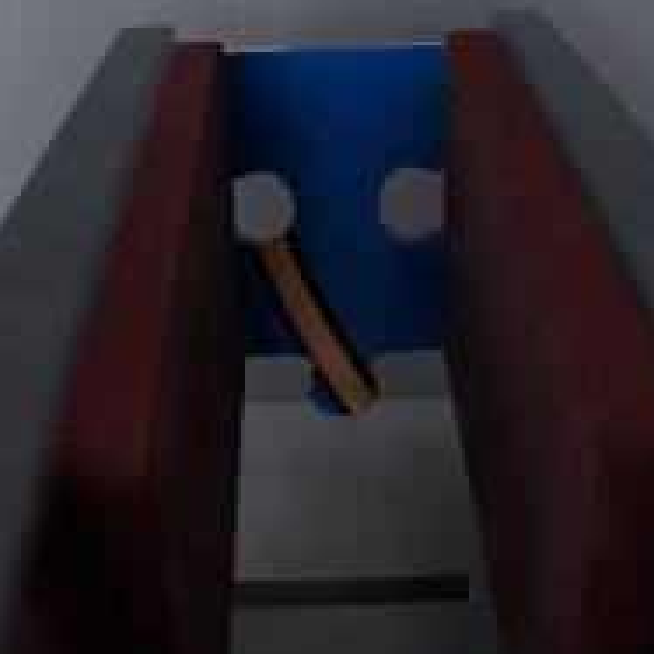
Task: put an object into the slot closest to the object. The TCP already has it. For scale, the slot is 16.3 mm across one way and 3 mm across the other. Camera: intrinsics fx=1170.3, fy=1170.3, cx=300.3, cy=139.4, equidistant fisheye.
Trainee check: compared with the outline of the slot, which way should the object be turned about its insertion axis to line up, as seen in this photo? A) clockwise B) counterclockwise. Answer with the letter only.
B
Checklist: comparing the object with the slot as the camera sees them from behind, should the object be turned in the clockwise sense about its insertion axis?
No
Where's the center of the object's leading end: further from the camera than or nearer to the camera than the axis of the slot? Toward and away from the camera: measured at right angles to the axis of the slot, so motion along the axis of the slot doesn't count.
further
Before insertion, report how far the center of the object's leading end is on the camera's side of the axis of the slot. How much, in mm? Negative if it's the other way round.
-11
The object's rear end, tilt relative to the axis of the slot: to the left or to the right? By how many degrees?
2 degrees left
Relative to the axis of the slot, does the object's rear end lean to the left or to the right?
left
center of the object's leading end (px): (344, 411)
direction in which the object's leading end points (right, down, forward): [0.05, 0.97, 0.22]
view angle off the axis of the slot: 55 degrees
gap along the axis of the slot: 8 mm
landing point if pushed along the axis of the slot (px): (345, 506)
